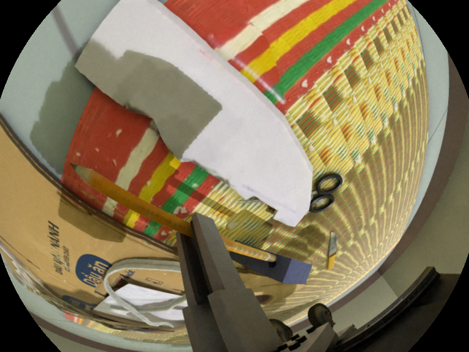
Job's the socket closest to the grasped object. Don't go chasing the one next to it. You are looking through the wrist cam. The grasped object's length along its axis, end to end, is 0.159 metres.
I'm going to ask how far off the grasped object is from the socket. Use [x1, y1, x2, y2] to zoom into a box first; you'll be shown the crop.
[200, 210, 300, 310]
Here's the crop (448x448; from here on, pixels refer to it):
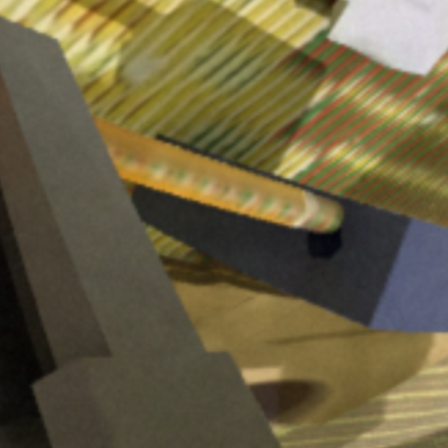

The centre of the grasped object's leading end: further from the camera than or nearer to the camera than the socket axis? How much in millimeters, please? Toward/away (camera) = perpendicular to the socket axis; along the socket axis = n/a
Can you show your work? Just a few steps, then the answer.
Leading end at [331, 217], socket at [324, 240]
Gap along the axis ≈ 2.7 mm
Pushed straight in, it lands at [338, 219]
Its miss has a component of 6.8 px nearer to the camera
Scale that way ≈ 4.07 px/mm
Offset = 6.8 / 4.07 = 1.7 mm
Final answer: 1.7 mm nearer

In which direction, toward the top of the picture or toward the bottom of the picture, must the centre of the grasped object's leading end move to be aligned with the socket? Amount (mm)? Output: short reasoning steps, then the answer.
Leading end at [331, 217], socket at [324, 240]
Gap along the axis ≈ 2.7 mm
Pushed straight in, it lands at [338, 219]
Its miss has a component of 23.5 px toward the top of the picture
Scale that way ≈ 4.91 px/mm
Offset = 23.5 / 4.91 = 4.8 mm
Final answer: 4.8 mm down

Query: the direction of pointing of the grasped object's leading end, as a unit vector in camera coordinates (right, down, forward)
[0.70, 0.49, 0.52]
